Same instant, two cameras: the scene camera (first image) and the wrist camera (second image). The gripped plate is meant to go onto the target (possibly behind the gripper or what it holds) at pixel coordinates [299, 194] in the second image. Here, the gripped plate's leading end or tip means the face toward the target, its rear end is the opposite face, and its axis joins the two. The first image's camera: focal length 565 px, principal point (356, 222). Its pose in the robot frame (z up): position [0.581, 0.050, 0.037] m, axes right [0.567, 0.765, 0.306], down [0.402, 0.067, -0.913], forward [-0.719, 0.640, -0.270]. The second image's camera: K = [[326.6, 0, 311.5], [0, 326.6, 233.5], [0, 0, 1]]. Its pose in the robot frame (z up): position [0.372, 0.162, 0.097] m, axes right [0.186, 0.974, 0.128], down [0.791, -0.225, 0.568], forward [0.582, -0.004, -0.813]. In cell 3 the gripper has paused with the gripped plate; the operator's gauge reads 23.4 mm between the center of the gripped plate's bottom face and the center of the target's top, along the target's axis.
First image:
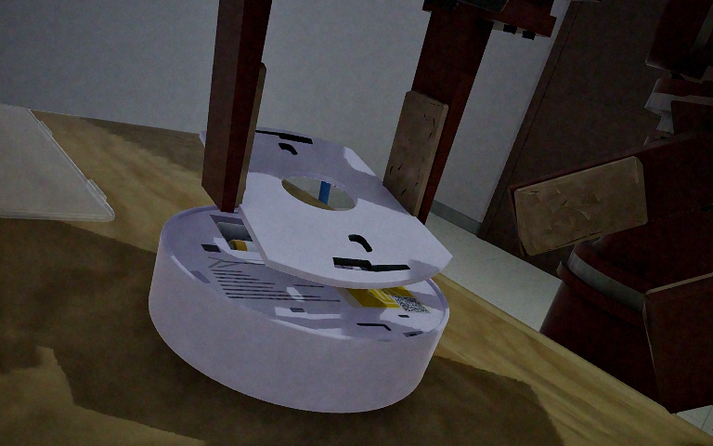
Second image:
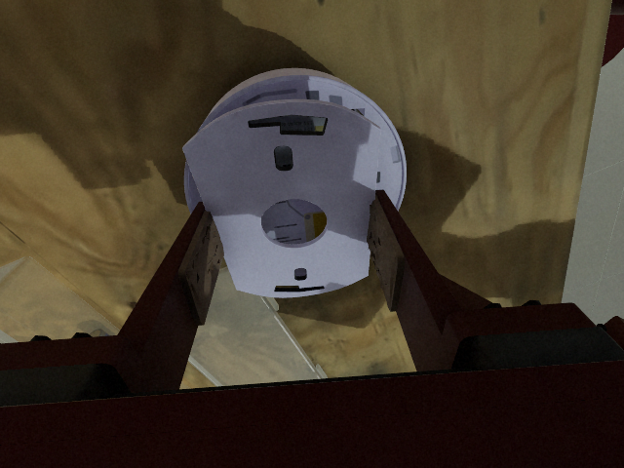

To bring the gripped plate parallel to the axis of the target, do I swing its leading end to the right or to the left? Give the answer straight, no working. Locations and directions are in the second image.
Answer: left
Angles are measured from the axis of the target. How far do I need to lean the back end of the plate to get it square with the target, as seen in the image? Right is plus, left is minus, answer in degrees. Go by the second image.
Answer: 5°
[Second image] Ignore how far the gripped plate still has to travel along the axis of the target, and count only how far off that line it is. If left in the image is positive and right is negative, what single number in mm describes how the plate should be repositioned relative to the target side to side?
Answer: -4.7 mm
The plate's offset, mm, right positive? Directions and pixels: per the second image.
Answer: -4.7 mm
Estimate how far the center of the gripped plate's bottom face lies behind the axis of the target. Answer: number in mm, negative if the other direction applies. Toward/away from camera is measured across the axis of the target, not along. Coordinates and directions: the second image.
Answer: -1.3
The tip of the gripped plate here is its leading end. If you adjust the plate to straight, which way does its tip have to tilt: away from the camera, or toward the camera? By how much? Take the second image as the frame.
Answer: Away from the camera, 10 degrees
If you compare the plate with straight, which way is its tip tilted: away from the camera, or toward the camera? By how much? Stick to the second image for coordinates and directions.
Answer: Toward the camera, 10 degrees
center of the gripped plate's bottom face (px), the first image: (317, 196)
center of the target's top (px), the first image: (310, 264)
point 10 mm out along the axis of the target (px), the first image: (319, 237)
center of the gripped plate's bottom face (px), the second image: (293, 222)
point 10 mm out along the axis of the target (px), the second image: (301, 205)
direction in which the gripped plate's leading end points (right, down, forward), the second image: [-0.06, -0.71, 0.71]
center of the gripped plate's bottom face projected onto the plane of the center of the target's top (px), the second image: (288, 193)
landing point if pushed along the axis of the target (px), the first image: (297, 262)
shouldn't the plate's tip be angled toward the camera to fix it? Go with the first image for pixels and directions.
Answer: yes
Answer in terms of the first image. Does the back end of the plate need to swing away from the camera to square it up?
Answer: Yes
